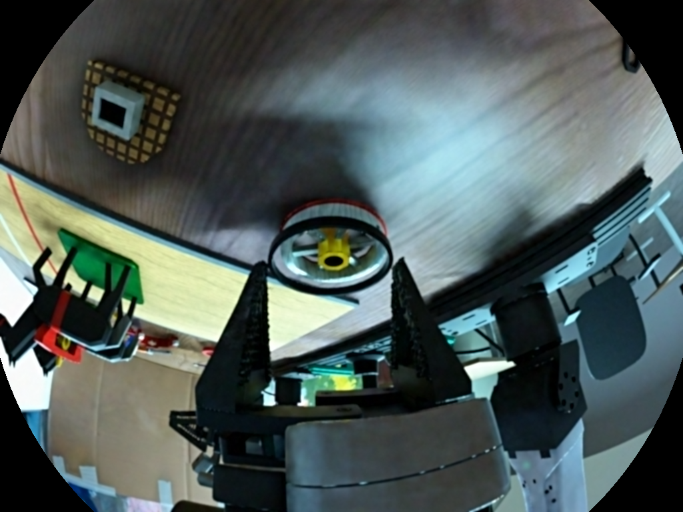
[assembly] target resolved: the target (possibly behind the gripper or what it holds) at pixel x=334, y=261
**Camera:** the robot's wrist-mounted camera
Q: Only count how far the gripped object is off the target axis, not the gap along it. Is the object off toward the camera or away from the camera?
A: toward the camera
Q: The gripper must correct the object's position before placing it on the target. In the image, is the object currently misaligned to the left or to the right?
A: To the left
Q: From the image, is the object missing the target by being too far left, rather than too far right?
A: Yes
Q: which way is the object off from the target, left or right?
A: left
